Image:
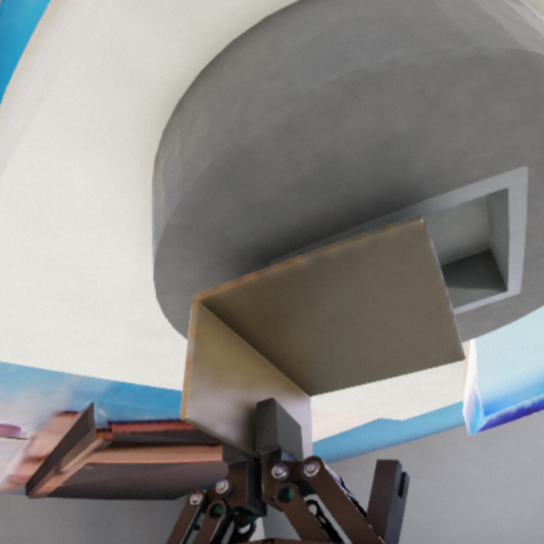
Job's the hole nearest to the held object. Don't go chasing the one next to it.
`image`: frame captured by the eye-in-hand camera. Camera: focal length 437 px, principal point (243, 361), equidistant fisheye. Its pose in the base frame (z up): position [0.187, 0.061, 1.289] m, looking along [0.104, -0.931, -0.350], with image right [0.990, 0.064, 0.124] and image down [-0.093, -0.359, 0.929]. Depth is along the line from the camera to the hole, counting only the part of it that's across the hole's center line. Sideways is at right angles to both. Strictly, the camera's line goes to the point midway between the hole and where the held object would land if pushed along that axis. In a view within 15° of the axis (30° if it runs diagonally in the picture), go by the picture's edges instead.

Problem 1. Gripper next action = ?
Tilt the held object's rear end 4 degrees to the right and 11 degrees away from the viewer, pivoting on its leading end. Shift the held object 31.5 mm to the right and 24.5 mm away from the viewer. Then guide it straight in.
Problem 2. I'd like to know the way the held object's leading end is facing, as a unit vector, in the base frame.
[0.16, -0.13, -0.98]
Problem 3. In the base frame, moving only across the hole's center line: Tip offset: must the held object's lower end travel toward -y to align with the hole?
yes
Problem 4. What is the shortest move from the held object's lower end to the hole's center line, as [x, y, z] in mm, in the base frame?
[39.4, -6.5, 0.0]
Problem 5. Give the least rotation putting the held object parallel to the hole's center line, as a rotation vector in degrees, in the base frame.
[8, 9, 0]
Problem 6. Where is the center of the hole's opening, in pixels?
(424, 278)
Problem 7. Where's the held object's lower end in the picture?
(348, 327)
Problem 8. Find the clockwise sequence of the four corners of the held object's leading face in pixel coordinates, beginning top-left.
(191, 294), (421, 212), (464, 354), (305, 392)
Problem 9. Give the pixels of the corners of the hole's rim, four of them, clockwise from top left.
(297, 265), (508, 187), (507, 291), (367, 337)
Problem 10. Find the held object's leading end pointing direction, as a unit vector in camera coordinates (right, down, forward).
[0.03, -0.88, 0.48]
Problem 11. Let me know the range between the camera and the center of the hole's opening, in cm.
17.8 cm
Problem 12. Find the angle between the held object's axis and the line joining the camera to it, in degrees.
57
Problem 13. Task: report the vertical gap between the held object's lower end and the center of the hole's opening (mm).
21.3
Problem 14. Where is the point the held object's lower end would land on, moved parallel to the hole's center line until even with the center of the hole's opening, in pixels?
(335, 273)
